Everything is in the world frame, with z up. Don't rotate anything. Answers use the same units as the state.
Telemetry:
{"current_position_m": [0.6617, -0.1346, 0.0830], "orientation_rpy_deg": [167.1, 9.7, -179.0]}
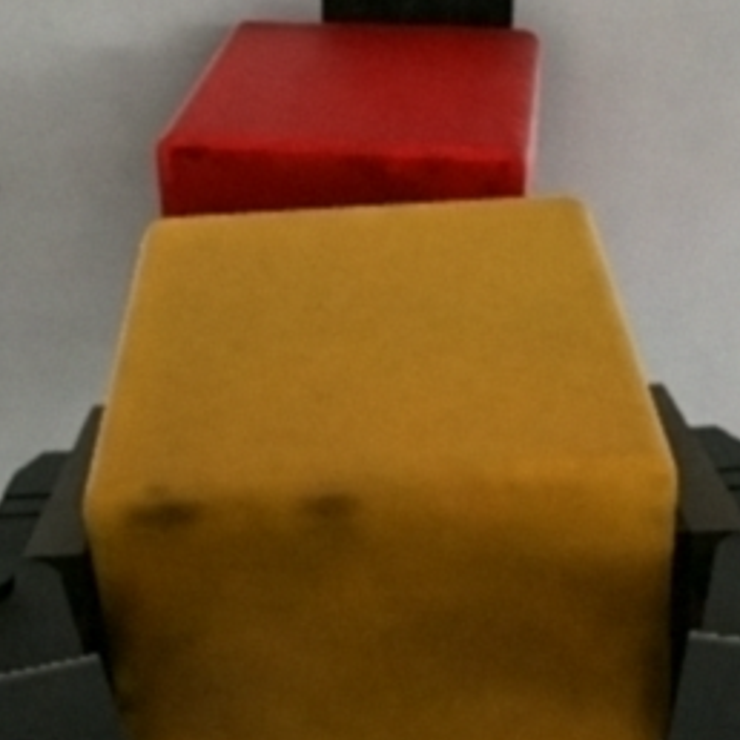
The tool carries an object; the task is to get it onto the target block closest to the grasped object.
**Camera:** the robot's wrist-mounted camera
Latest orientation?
[167.1, 9.7, -179.0]
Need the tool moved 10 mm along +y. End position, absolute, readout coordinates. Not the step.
[0.6617, -0.1246, 0.0830]
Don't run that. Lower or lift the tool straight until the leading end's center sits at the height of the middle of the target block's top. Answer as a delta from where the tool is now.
[0.0000, 0.0000, -0.0214]
